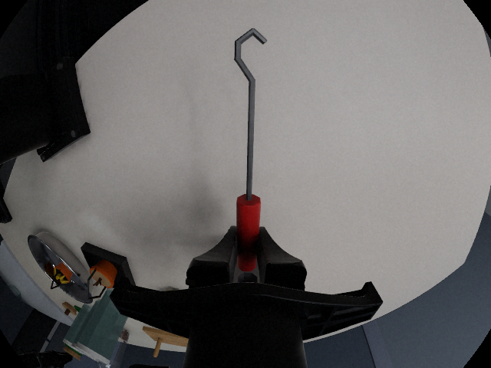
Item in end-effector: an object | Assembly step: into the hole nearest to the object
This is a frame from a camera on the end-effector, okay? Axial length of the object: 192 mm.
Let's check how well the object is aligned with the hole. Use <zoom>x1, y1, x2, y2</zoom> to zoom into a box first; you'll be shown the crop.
<zoom>200, 200, 300, 300</zoom>
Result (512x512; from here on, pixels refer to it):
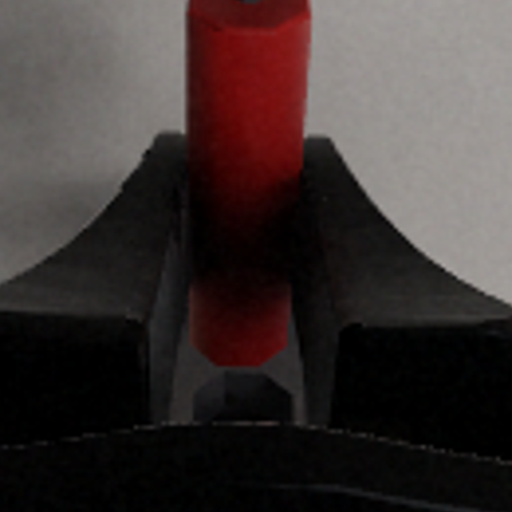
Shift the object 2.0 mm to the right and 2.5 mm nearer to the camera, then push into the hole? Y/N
Yes. It's already straight, so go ahead.
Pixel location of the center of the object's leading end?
(238, 333)
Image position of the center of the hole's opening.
(243, 409)
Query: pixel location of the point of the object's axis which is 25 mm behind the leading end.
(241, 240)
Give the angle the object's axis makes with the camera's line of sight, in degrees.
40
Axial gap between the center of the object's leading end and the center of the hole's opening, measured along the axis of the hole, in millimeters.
20.4 mm
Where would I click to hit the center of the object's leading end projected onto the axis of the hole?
(248, 344)
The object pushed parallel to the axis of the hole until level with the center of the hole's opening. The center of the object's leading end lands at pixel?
(234, 399)
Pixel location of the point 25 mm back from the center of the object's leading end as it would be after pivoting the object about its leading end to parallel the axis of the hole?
(244, 238)
